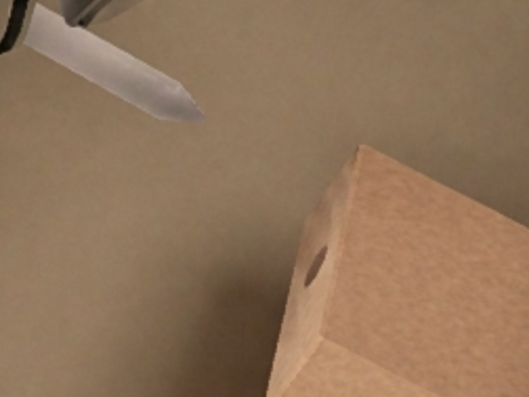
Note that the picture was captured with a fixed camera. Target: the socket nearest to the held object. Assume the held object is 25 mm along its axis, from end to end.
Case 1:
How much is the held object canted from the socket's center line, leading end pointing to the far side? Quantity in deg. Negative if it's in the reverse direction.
-14
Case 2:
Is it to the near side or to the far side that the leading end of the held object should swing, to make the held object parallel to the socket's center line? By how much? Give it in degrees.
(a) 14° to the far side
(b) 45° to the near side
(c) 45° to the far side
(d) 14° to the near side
a
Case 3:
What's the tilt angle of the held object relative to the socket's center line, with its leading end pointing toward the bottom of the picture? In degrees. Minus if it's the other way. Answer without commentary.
2
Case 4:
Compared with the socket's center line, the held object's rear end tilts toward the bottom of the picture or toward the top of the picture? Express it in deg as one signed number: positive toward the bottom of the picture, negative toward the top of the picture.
-2
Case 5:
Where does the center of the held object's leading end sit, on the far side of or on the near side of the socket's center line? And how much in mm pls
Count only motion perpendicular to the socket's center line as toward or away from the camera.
4.3 mm to the near side
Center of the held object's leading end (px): (204, 120)
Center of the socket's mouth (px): (316, 266)
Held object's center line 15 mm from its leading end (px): (79, 50)
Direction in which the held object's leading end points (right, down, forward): [0.87, 0.49, -0.08]
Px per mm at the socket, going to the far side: 2.0
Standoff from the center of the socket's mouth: 18.4 mm
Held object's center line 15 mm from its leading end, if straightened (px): (77, 56)
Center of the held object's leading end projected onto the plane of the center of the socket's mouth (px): (359, 199)
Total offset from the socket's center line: 9.3 mm
